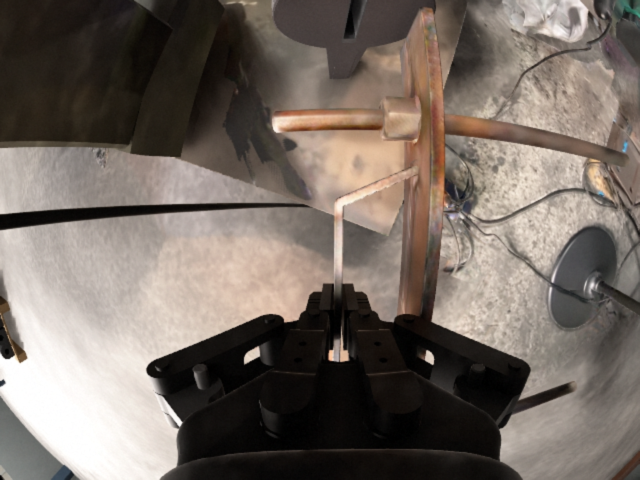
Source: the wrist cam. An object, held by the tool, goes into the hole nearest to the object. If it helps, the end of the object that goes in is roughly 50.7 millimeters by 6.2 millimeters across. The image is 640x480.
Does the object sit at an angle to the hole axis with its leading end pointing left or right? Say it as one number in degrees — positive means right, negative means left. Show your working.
Leading end at [413, 32]
50 mm back along its center line: [421, 121]
If it were straight, that would be at [427, 122]
The difference has a component of 5.6 px left
At about 2.05 px/mm, that's 5.6 / 2.05 = 2.7 mm
Its tail end leans asin(2.7 / 50) = 3° that way, so its leading end points right
Answer: +3
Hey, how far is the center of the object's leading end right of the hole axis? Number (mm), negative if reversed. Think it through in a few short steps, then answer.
Leading end at [413, 32], hole at [354, 16]
Gap along the axis ≈ 9.9 mm
Pushed straight in, it lands at [410, 16]
Its miss has a component of 55.2 px right
Scale that way ≈ 1.94 px/mm
Offset = 55.2 / 1.94 = 28.5 mm
Answer: +28.5
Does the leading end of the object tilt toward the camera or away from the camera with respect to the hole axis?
Away
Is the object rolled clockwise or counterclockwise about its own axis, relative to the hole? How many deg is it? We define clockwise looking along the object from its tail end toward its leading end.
5° counterclockwise
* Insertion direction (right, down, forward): [-0.08, -0.97, -0.21]
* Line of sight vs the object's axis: 59°
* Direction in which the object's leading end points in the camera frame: [-0.01, -0.98, -0.20]
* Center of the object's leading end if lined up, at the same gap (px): [357, 31]
